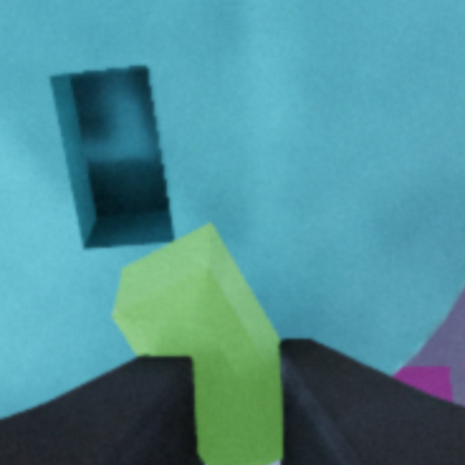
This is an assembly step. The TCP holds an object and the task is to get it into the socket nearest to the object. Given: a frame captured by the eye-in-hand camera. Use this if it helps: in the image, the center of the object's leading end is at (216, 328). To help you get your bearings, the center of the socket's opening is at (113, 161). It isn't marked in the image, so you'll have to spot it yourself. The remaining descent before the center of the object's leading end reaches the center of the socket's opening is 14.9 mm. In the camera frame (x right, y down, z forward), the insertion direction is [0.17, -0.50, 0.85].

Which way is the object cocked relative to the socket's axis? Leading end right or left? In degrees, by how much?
Left, 3°
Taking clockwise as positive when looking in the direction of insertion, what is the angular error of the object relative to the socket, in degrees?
-22°
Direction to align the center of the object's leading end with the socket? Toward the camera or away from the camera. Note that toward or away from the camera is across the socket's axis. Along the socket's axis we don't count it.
Toward
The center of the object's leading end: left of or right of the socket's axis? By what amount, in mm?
Right, 12.2 mm
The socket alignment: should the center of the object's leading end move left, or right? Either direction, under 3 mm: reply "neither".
Left
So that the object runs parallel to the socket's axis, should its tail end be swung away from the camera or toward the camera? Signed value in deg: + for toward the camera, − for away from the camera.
-7
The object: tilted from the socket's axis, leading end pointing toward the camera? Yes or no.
No
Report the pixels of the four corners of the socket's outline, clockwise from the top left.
(49, 75), (147, 64), (175, 242), (83, 249)
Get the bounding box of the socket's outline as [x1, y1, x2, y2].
[49, 64, 175, 249]
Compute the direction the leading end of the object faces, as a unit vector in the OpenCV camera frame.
[0.10, -0.40, 0.91]
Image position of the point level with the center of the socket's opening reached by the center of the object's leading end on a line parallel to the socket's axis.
(232, 244)
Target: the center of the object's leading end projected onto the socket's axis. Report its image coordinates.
(83, 235)
